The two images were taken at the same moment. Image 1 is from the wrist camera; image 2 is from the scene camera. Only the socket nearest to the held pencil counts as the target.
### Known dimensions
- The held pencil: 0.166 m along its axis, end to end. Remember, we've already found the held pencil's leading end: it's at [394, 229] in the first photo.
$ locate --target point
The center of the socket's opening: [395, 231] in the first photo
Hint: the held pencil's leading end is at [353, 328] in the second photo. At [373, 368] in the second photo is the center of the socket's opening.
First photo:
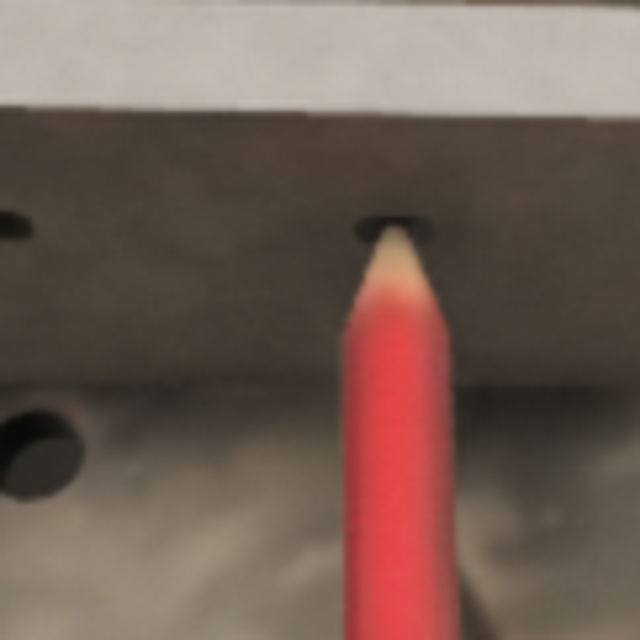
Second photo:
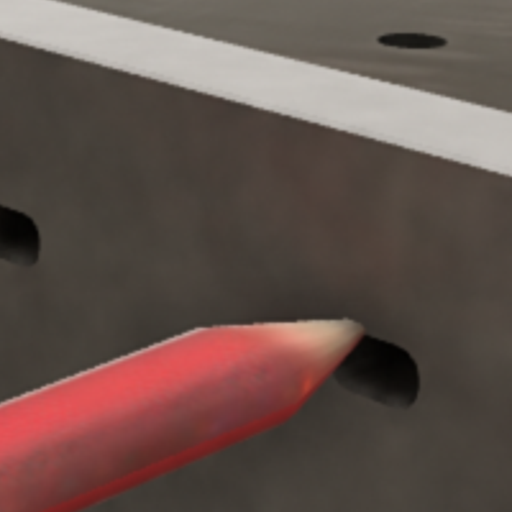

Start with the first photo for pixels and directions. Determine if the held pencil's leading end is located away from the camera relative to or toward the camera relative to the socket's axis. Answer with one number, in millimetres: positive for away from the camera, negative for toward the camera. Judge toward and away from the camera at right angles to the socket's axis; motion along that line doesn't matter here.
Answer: -5
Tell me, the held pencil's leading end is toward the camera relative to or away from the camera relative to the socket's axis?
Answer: toward
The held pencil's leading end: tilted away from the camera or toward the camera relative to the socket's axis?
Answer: toward
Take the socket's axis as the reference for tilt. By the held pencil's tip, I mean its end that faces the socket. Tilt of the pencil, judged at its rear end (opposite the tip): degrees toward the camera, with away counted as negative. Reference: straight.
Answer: -2°
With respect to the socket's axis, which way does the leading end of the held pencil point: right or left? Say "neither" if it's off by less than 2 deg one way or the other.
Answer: neither
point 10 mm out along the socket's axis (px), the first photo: [395, 298]
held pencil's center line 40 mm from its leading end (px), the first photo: [400, 533]
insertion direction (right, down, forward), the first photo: [-0.01, -0.94, 0.33]
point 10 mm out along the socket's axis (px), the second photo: [298, 394]
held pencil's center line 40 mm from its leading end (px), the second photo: [24, 461]
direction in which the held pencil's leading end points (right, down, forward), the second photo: [0.75, -0.21, 0.63]
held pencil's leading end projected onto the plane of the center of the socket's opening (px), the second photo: [375, 321]
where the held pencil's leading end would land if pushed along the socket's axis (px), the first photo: [394, 209]
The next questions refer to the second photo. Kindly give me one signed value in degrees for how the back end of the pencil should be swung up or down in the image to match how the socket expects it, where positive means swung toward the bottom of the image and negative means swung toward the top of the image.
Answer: -3°
